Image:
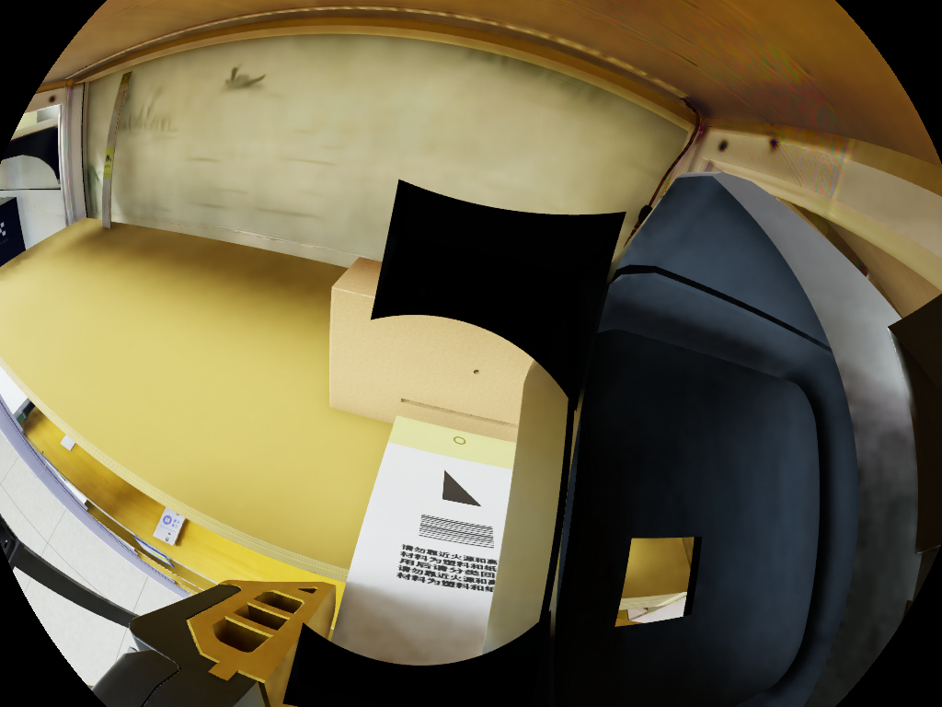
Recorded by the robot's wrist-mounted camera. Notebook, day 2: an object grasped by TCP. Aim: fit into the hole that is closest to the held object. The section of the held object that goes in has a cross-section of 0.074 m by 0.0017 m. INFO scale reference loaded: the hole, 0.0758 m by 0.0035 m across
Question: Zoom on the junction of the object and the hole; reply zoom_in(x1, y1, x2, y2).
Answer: zoom_in(350, 330, 710, 690)
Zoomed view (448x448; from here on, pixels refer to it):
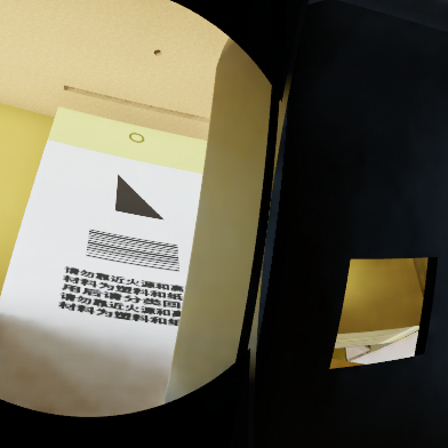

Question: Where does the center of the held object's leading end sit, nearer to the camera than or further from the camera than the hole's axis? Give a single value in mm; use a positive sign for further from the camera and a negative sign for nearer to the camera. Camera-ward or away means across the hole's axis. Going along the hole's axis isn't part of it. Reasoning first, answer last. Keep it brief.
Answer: Leading end at (136, 126), hole at (139, 105)
Gap along the axis ≈ 16.0 mm
Pushed straight in, it lands at (139, 101)
Its miss has a component of 3.7 px nearer to the camera
Scale that way ≈ 1.42 px/mm
Offset = 3.7 / 1.42 = 2.6 mm
Answer: -2.6

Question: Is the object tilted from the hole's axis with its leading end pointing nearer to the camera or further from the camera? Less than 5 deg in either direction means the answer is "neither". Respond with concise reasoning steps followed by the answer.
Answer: If it were straight, the object would be seen about 49° from end-on
It's seen about 35° from end-on
Its back end leans 49 - 35 = 14° nearer to the camera, so its leading end points further from the camera
Answer: Further

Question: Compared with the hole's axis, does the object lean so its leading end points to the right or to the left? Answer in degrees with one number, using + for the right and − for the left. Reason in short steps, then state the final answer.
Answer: Leading end at (136, 126)
50 mm back along its center line: (133, 203)
If it were straight, that would be at (127, 220)
The difference has a component of 4.9 px to the right
At about 2.66 px/mm, that's 4.9 / 2.66 = 1.8 mm
Its back end leans asin(1.8 / 50) = 2° that way, so its leading end points to the left
Answer: -2
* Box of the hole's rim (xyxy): [63, 85, 212, 123]
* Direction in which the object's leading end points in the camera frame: [-0.01, -0.39, 0.92]
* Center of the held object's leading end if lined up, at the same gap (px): (136, 129)
